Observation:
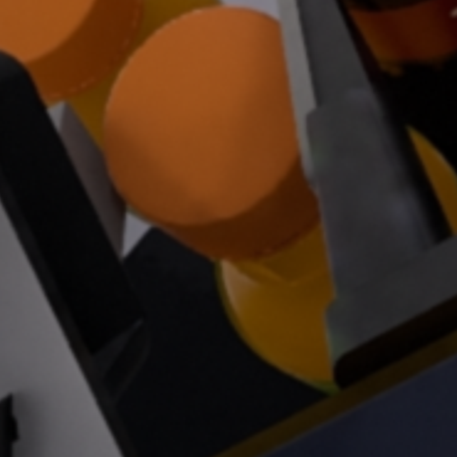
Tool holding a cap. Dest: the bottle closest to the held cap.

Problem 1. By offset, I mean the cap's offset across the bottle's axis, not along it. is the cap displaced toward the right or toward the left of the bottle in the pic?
toward the right
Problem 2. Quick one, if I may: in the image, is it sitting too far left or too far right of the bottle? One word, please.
right
